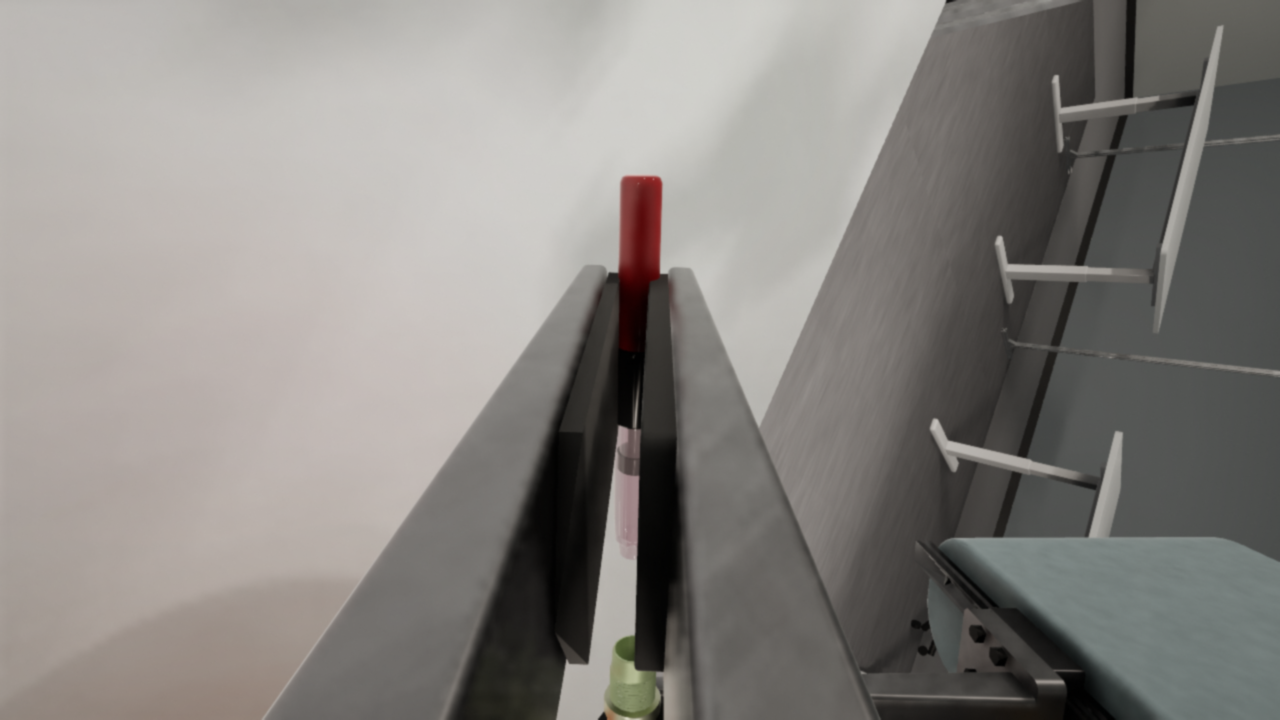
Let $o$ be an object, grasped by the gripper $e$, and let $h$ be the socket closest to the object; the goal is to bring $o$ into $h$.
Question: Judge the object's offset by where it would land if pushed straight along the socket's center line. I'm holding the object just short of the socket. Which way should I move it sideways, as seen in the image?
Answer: Right.
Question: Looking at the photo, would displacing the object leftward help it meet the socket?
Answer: No
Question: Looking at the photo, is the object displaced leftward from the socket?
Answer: Yes
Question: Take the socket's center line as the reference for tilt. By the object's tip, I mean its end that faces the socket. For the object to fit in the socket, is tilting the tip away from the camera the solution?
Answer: No
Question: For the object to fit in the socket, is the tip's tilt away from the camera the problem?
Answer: Yes
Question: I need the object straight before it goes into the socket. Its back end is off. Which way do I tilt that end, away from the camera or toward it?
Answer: Away from the camera.
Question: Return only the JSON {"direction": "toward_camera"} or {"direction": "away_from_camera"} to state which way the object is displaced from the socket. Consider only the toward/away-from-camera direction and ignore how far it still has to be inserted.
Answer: {"direction": "away_from_camera"}
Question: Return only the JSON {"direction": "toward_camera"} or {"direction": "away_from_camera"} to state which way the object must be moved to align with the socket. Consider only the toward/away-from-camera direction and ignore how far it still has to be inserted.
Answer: {"direction": "toward_camera"}
